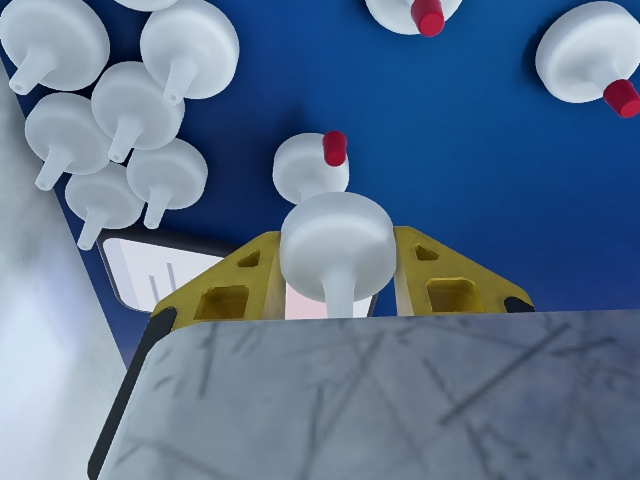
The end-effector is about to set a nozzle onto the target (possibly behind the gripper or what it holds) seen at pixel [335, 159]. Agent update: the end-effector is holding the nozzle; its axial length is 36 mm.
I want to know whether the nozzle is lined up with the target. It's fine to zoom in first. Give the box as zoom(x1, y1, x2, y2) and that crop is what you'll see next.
zoom(190, 100, 470, 380)
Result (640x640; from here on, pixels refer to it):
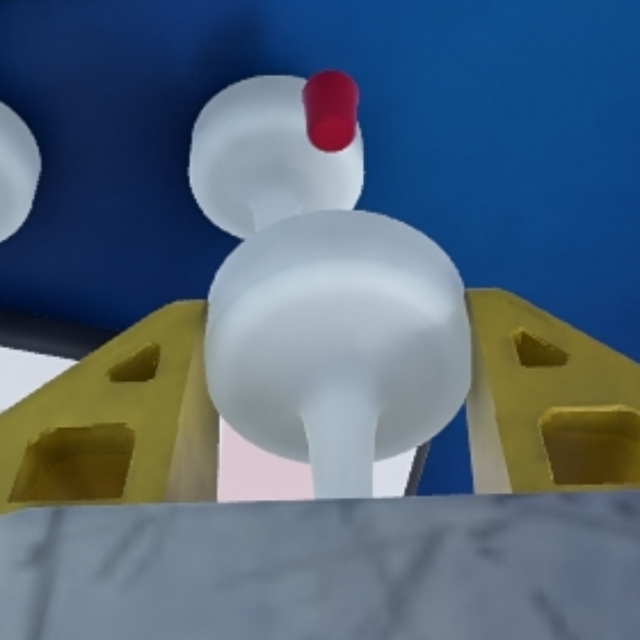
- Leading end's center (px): (336, 316)
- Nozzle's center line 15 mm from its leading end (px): (339, 399)
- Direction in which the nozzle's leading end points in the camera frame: [0.00, -0.63, 0.77]
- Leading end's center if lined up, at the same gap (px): (336, 308)
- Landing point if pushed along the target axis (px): (331, 145)
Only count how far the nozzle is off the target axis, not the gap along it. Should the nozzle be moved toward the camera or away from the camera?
toward the camera
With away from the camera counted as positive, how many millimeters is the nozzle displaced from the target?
2 mm
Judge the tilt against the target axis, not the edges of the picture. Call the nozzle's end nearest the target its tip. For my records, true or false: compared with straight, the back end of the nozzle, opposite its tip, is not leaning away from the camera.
True
